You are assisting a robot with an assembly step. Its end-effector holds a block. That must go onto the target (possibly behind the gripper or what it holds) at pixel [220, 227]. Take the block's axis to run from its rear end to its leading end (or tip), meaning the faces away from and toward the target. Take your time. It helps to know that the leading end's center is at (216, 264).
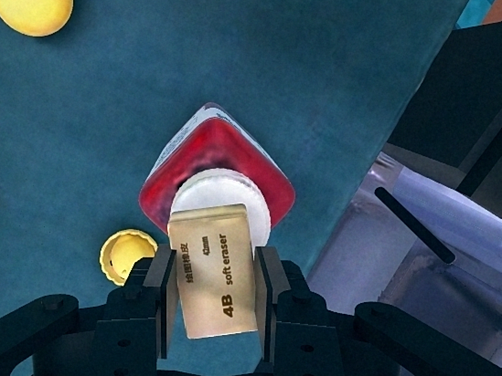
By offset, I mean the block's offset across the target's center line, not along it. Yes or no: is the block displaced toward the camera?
No

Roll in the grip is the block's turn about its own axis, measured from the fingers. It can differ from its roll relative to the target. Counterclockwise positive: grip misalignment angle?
+9°

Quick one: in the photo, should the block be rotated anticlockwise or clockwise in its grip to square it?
It should be rotated clockwise in its grip.

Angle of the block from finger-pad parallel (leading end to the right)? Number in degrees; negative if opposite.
0

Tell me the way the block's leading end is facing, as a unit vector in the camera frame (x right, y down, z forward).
[0.02, -0.24, 0.97]

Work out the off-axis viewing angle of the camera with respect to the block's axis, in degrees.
24°

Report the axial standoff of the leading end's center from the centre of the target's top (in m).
0.0128 m

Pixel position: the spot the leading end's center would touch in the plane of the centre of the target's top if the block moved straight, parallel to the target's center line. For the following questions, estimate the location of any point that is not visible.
(215, 250)

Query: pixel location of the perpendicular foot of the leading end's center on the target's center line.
(221, 239)
